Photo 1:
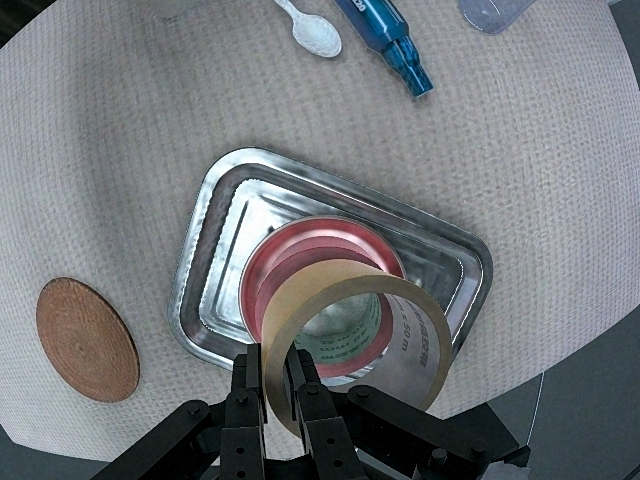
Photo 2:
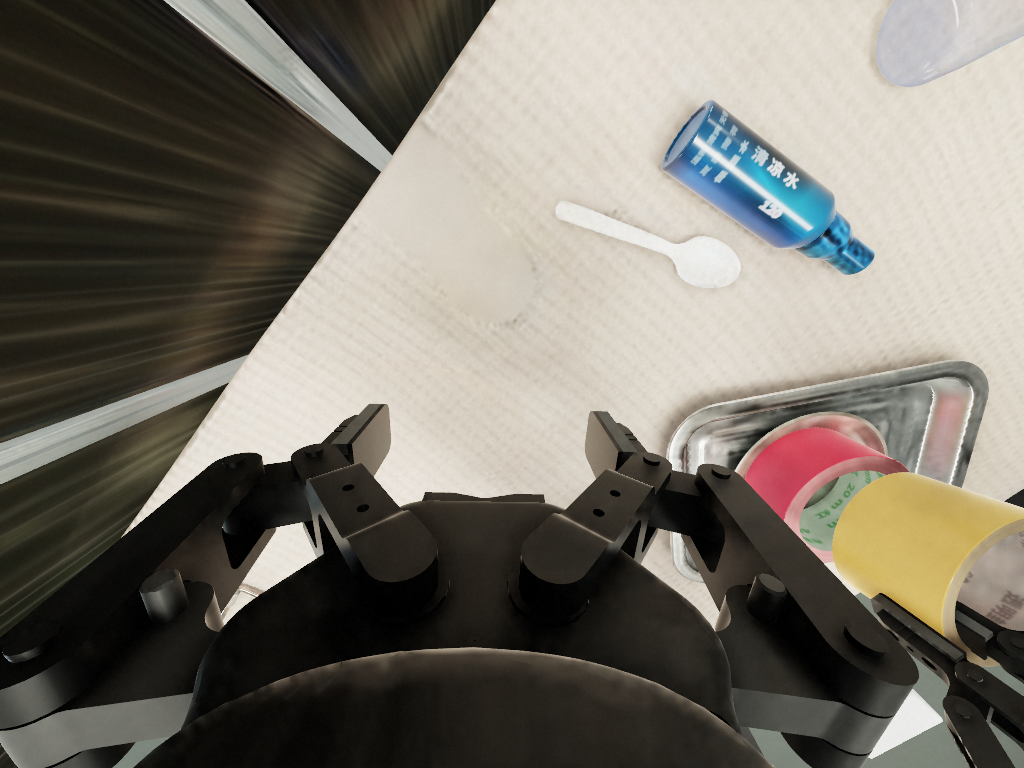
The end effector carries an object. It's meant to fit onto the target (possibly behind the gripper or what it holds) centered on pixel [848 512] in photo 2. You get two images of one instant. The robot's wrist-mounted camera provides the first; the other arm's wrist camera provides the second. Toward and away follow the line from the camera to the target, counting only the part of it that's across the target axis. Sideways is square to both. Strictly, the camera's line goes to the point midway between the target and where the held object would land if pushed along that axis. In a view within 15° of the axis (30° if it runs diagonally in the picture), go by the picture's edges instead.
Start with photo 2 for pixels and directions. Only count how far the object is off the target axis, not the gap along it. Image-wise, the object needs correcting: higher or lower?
Lower

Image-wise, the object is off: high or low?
High

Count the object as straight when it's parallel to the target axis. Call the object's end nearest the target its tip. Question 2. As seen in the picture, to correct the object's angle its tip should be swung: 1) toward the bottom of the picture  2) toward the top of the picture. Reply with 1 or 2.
2

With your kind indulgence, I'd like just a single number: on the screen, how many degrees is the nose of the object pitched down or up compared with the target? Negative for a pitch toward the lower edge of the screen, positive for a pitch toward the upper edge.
-11°

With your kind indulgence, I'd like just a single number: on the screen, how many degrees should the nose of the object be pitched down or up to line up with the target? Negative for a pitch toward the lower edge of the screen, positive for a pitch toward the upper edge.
+11°
